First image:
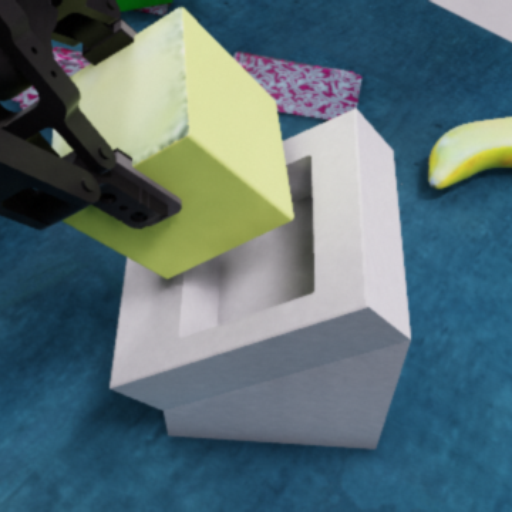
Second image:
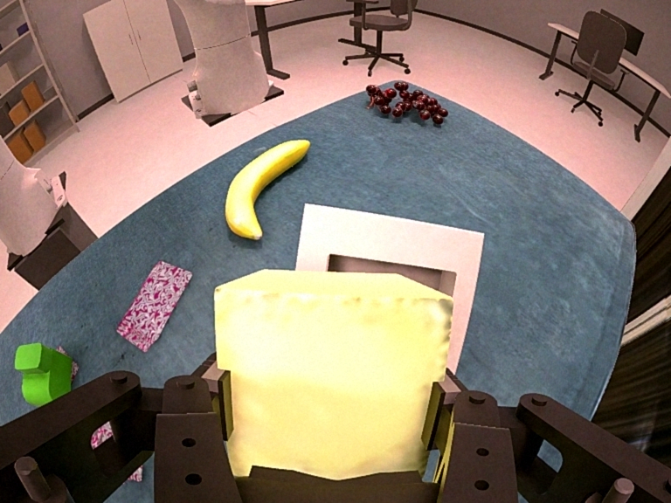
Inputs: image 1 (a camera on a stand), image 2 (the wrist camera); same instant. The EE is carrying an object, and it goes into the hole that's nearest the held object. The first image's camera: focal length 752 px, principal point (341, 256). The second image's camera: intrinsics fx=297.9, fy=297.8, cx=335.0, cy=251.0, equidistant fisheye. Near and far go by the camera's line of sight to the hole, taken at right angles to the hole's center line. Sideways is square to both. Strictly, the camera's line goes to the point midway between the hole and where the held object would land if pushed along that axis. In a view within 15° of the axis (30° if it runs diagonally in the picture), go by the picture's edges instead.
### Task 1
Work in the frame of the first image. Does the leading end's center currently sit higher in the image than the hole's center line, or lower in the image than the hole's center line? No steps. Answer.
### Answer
Higher
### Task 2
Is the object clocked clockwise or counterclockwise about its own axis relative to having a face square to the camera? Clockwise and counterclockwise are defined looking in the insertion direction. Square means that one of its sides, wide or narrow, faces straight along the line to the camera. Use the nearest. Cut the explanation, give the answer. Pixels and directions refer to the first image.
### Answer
Clockwise
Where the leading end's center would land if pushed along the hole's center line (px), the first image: (235, 198)
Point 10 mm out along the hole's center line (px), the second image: (386, 333)
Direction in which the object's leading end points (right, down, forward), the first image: [0.49, 0.40, 0.77]
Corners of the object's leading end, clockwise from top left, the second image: (262, 268), (399, 274), (388, 396), (263, 392)
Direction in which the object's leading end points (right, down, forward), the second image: [-0.03, -0.03, 1.00]
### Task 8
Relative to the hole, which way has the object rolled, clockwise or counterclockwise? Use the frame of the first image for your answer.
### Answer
Counterclockwise
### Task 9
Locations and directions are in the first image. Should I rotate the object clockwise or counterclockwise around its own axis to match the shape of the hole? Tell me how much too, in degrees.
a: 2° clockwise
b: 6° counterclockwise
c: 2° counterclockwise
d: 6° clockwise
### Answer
d
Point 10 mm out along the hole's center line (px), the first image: (231, 235)
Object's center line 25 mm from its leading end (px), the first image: (188, 162)
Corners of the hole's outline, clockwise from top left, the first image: (189, 206), (312, 153), (315, 292), (178, 338)
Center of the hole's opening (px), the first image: (245, 245)
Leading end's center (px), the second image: (328, 338)
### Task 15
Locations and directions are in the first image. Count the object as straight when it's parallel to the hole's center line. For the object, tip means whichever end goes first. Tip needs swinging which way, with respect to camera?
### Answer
Toward the camera.
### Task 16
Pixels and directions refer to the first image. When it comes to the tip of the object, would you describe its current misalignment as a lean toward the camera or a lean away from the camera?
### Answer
Away
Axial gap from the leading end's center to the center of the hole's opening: 9 mm
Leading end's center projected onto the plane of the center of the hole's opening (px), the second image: (328, 333)
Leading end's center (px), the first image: (223, 189)
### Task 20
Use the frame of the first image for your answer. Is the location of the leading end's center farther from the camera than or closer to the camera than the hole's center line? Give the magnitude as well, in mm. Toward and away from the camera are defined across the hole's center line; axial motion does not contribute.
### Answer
27 mm farther
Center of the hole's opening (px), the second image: (383, 327)
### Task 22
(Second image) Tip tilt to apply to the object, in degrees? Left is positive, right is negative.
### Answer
-3°
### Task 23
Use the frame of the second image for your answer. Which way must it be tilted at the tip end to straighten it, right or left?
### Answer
right
